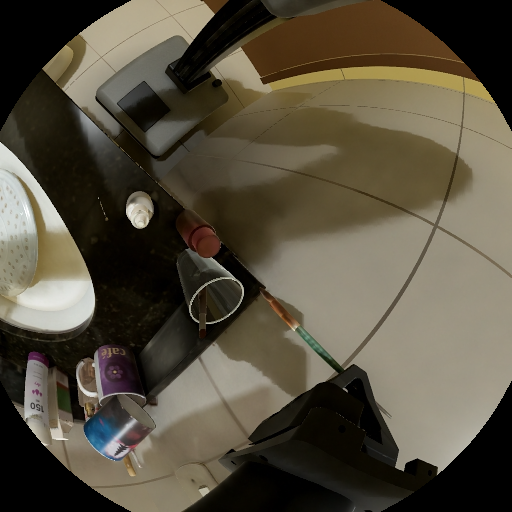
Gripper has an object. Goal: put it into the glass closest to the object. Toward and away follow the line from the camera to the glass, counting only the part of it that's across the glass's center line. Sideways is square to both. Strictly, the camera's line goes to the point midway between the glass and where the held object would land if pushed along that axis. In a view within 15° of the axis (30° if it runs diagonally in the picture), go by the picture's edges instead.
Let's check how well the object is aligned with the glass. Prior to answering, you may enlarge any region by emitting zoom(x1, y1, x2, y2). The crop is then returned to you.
zoom(180, 150, 370, 340)
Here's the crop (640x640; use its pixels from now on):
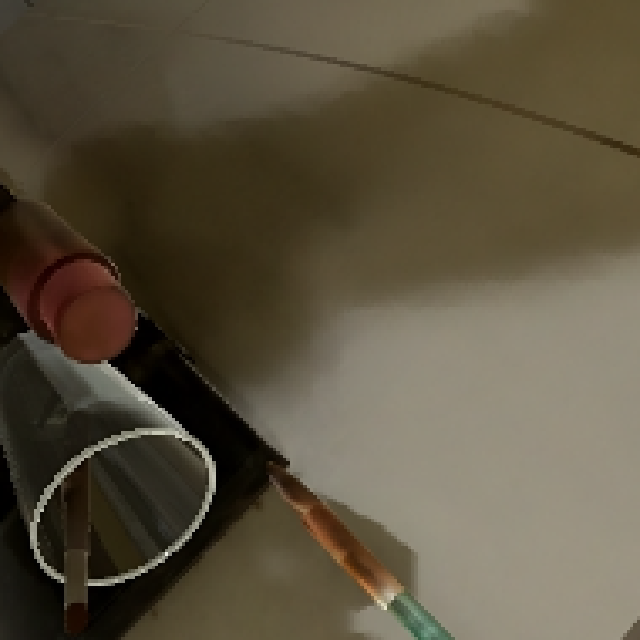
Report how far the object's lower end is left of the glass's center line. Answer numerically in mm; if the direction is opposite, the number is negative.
-42
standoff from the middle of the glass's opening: 38 mm
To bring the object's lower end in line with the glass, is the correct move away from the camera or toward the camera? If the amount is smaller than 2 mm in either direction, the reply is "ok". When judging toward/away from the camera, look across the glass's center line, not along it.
away
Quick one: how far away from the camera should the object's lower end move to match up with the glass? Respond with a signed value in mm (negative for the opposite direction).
+24
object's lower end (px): (269, 464)
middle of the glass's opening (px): (128, 514)
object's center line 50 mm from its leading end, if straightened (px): (393, 588)
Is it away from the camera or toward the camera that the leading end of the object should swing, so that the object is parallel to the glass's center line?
away
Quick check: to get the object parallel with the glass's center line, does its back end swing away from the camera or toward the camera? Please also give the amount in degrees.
toward, 6°
